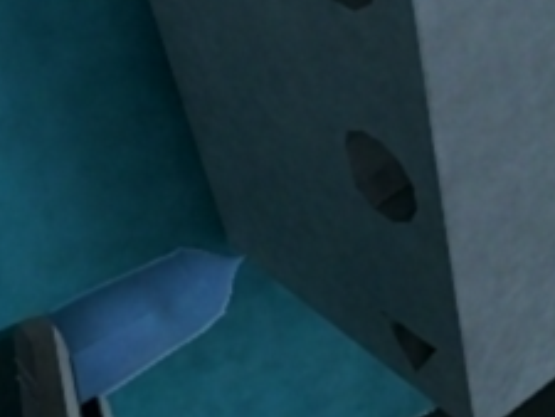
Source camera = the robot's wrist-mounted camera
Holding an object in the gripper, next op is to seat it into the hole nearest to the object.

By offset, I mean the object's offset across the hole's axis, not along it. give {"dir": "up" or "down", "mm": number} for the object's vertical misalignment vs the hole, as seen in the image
{"dir": "up", "mm": 1.8}
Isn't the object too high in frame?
Yes
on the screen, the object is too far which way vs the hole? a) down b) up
b
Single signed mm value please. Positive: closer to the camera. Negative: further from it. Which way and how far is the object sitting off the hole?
-4.4
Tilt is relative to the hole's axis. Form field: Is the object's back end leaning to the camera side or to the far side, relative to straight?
The back end leans 11° to the far side.
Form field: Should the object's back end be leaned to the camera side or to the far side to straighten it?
The back end should be leaned 11° to the camera side.
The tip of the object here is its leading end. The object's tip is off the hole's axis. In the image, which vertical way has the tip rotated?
Down
